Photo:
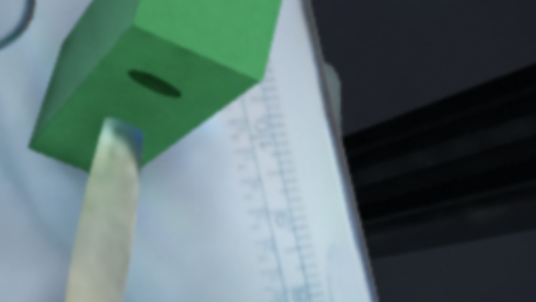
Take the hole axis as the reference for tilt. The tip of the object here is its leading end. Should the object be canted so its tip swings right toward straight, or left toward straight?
Right

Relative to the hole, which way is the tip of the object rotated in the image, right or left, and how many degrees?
Left, 5 degrees

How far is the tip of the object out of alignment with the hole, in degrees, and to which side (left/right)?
5 degrees, left

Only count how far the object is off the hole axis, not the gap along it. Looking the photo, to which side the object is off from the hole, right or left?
Left

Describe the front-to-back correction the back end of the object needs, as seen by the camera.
Leaning away from the camera

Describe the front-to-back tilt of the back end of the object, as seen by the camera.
Leaning toward the camera

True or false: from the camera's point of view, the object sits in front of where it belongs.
False
